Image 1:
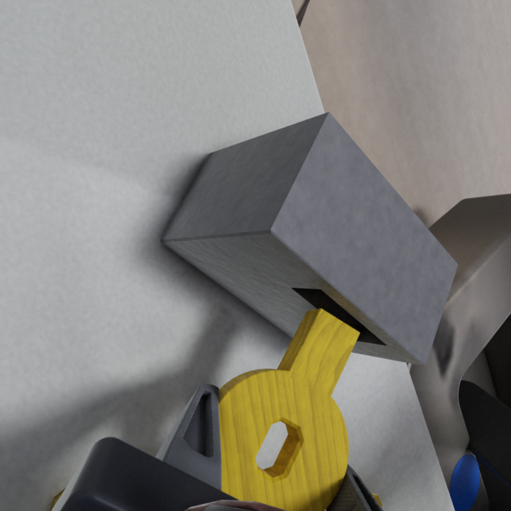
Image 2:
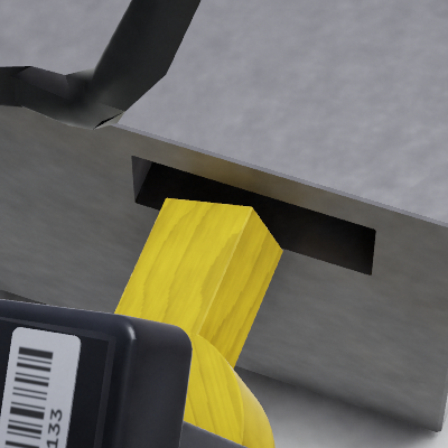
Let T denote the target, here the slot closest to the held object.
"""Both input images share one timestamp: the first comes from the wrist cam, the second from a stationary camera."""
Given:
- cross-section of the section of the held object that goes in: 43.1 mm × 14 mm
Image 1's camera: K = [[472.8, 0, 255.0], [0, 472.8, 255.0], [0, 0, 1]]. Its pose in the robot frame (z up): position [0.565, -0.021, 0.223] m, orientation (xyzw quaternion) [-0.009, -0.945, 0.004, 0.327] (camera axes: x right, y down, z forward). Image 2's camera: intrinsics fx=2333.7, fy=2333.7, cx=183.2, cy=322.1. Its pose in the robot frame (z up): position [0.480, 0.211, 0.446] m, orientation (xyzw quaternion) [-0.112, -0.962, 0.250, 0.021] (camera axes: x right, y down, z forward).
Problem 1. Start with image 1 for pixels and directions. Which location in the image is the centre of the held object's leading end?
[332, 321]
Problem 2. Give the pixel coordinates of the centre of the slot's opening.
[340, 317]
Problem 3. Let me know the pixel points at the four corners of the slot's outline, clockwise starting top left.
[290, 287], [320, 289], [387, 345], [356, 340]
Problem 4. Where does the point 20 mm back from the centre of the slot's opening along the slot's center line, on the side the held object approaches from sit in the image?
[321, 364]
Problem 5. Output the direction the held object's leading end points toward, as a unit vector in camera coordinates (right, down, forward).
[0.47, -0.83, 0.30]
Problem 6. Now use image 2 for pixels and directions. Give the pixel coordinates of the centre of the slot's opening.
[252, 215]
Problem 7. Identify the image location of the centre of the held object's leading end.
[224, 223]
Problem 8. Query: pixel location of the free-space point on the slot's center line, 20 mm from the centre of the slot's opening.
[212, 309]
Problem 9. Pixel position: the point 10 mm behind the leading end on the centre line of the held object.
[203, 271]
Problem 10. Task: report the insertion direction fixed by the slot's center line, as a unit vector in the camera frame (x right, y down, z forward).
[0.35, -0.82, 0.45]
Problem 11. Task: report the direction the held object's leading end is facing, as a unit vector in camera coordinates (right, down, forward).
[0.37, -0.85, 0.39]
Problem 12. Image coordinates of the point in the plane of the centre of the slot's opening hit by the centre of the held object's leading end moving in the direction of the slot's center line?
[231, 207]
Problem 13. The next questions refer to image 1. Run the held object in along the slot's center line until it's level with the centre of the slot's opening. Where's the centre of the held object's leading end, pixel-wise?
[336, 313]
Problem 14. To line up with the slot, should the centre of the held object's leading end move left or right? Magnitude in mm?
2.2 mm right
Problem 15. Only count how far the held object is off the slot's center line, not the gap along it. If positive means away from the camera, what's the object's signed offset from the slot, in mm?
-3.2 mm
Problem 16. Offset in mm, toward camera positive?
3.2 mm
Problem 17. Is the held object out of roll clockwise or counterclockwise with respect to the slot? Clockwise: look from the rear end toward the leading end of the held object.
counterclockwise
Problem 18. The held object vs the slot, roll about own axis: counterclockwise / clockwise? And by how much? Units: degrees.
23.7° counterclockwise
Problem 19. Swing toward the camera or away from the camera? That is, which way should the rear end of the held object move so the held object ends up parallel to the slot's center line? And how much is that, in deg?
1.9° toward
